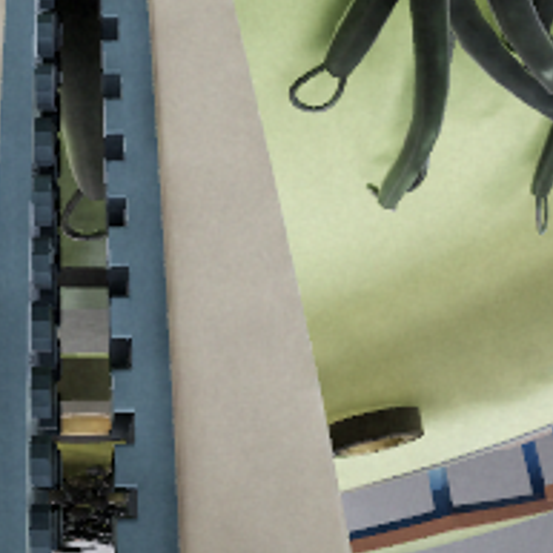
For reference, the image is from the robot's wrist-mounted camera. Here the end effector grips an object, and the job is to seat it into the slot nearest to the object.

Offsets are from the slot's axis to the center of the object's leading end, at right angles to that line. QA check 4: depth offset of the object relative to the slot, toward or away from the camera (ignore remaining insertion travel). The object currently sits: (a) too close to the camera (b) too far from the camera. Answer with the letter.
b

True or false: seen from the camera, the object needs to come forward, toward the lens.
True

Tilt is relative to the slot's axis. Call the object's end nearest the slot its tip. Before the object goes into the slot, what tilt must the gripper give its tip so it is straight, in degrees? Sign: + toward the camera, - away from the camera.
+6°

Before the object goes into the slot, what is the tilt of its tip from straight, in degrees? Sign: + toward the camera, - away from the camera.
-6°
